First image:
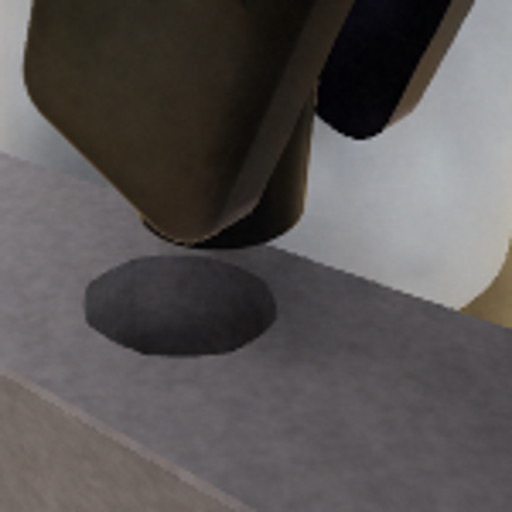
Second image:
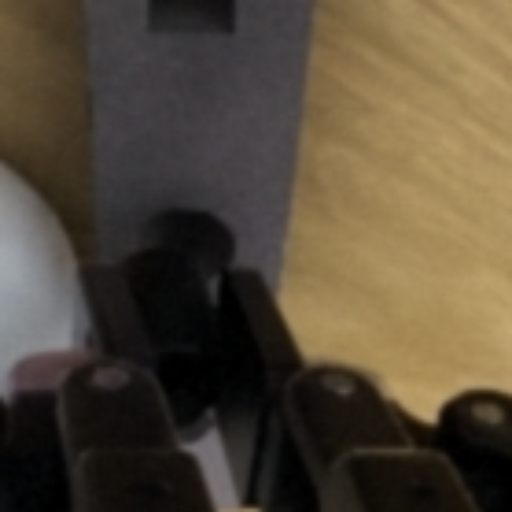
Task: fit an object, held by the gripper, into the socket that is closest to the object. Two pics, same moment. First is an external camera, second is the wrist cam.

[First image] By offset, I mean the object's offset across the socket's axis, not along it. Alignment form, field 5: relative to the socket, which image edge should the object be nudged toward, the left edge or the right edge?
Left edge
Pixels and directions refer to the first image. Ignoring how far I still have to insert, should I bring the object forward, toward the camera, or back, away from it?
I should bring it forward.
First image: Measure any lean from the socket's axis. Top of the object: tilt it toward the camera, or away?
Away
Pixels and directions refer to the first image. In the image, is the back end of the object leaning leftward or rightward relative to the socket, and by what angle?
Leftward, 4°
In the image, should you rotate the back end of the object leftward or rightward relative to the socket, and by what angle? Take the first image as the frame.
Rightward, 4°
